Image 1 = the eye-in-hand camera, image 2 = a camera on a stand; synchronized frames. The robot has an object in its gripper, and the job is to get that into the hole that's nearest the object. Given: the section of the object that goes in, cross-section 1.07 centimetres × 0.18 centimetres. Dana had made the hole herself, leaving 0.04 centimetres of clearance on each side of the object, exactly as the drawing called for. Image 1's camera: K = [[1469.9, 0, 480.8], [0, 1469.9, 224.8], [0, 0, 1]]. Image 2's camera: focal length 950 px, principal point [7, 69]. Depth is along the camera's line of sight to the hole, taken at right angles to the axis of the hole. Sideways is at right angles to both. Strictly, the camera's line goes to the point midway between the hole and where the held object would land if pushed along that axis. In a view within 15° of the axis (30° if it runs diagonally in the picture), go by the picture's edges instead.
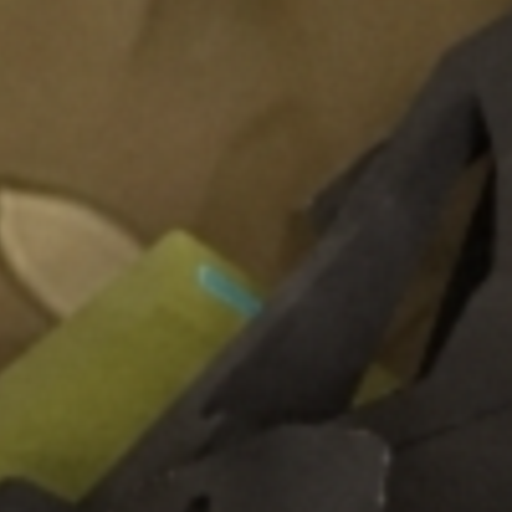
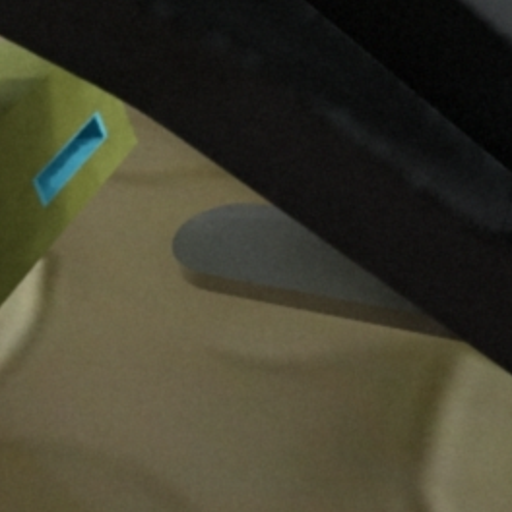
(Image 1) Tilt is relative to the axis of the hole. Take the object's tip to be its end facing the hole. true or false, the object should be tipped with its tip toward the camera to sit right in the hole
false
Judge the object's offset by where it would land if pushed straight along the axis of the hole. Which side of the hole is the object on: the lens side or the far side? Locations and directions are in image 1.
the far side
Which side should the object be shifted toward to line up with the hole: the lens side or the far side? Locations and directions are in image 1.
the lens side
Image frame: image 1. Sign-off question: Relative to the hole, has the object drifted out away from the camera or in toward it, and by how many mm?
Out away from the camera, 8 mm
